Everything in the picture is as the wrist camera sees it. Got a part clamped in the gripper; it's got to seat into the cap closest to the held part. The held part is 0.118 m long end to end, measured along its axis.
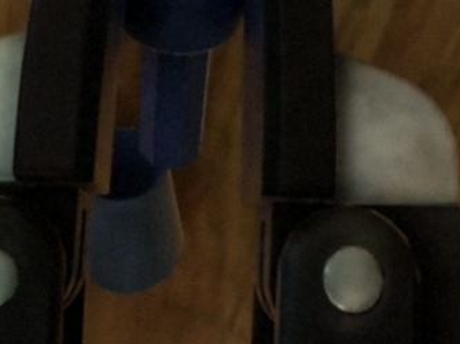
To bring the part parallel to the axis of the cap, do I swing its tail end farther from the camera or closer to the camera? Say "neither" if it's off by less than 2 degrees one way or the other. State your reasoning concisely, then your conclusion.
If it were straight, the part would be seen about 38° from end-on
It's seen about 38° from end-on
Its tail end leans 38 - 38 = 0°
Answer: neither
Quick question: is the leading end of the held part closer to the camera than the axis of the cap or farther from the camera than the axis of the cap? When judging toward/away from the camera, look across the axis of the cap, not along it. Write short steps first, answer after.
Leading end at [170, 143], cap at [121, 163]
Gap along the axis ≈ 17.3 mm
Pushed straight in, it lands at [174, 215]
Its miss has a component of 57.7 px closer to the camera
Scale that way ≈ 5.49 px/mm
Offset = 57.7 / 5.49 = 10.5 mm
Answer: Closer
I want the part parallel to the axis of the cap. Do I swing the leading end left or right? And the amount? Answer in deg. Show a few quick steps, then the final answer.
Leading end at [170, 143]
20 mm back along its center line: [177, 44]
If it were straight, that would be at [164, 43]
The difference has a component of 12.3 px right
At about 7.88 px/mm, that's 12.3 / 7.88 = 1.6 mm
Its tail end leans asin(1.6 / 20) = 5° that way, so its leading end points left
Answer: 5 degrees right
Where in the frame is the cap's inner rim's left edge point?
[79, 168]
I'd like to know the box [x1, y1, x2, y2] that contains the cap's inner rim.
[79, 130, 163, 199]
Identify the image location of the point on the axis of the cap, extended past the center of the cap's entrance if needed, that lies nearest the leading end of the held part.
[113, 91]
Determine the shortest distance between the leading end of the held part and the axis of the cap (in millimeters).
12.9
